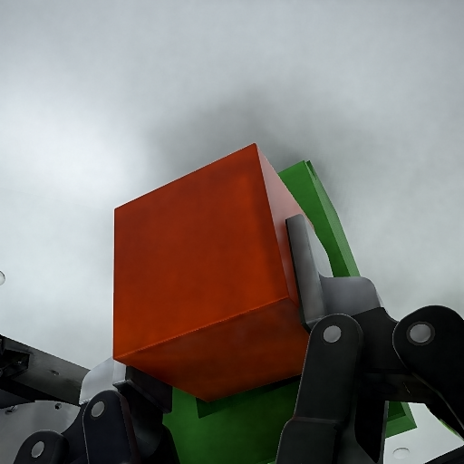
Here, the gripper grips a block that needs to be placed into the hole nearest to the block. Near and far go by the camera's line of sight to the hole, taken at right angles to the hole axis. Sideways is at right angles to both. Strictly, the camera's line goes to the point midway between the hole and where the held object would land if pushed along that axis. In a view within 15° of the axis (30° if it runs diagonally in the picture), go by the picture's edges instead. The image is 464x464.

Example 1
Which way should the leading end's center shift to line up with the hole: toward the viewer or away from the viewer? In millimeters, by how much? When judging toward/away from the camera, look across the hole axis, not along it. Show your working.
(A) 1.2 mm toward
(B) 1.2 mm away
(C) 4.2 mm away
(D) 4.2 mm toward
Leading end at (262, 310), hole at (250, 321)
Gap along the axis ≈ 4.7 mm
Pushed straight in, it lands at (268, 315)
Its miss has a component of 9.9 px toward the viewer
Scale that way ≈ 2.34 px/mm
Offset = 9.9 / 2.34 = 4.2 mm
=> C
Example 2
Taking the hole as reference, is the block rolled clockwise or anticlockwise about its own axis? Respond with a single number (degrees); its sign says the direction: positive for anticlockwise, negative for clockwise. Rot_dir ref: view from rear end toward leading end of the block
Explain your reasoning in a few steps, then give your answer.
Across its leading end, its midline runs from (200, 332) to (330, 286)
Matched to the hole, that would run from (201, 337) to (329, 281)
So it's rolled about 4° clockwise
=> -4
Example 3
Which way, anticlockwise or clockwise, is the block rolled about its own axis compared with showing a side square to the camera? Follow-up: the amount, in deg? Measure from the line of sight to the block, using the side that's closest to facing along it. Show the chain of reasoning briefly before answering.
Across its leading end, its midline runs from (200, 332) to (330, 286)
Square to the camera, that would run from (215, 366) to (309, 256)
So it's rolled about 34° clockwise
=> 34 degrees clockwise
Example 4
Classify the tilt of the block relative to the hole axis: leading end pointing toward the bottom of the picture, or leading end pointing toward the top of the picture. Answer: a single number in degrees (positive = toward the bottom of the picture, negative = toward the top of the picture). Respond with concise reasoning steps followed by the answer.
Leading end at (262, 310)
50 mm back along its center line: (187, 245)
If it were straight, that would be at (187, 240)
The difference has a component of 3.0 px toward the bottom of the picture
At about 3.61 px/mm, that's 3.0 / 3.61 = 0.8 mm
Its rear end leans asin(0.8 / 50) = 1° that way, so its leading end points toward the top of the picture
=> -1
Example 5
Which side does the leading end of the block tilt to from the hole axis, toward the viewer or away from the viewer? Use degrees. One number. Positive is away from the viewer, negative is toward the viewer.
1
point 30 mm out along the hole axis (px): (209, 285)
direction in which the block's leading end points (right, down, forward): [0.46, 0.48, 0.75]
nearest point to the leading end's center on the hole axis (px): (244, 316)
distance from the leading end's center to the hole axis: 7.0 mm
